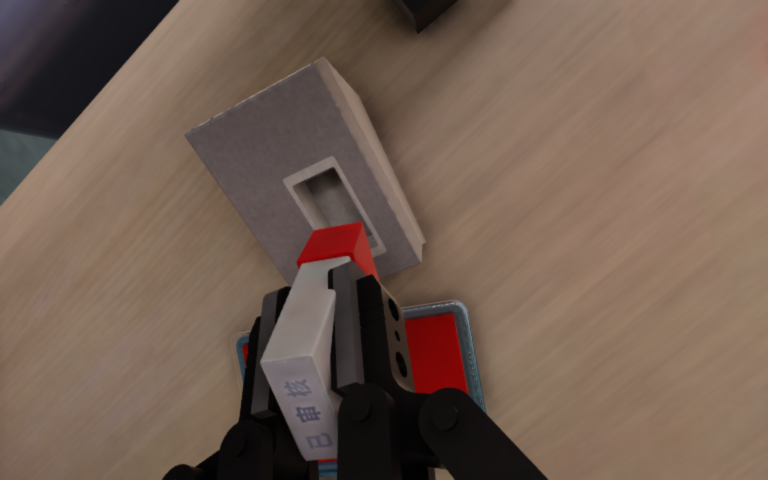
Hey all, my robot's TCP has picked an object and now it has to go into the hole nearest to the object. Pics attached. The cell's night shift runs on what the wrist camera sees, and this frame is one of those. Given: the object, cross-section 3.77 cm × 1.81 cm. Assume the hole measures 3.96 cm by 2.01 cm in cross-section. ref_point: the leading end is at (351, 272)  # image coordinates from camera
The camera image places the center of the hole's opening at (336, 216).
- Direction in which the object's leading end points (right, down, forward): [0.10, -0.45, 0.89]

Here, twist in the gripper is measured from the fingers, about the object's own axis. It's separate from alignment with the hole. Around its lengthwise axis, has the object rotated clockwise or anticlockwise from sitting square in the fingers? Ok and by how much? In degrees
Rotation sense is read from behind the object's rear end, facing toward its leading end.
12 degrees clockwise
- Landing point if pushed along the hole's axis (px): (362, 228)
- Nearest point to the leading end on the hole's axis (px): (320, 258)
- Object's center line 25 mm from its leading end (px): (338, 313)
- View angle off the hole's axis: 28 degrees

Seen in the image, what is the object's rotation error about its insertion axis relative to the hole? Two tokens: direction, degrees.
clockwise 13

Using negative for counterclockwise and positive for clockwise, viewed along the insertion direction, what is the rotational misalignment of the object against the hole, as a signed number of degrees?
+13°

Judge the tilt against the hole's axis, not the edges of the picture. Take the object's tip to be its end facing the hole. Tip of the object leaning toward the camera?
No

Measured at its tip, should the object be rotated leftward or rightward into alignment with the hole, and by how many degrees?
Leftward, 2°

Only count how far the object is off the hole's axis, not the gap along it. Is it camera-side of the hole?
No.

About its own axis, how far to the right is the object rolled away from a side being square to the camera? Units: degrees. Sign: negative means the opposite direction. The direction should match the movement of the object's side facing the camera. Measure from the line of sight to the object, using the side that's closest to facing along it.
-30
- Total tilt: 2 degrees
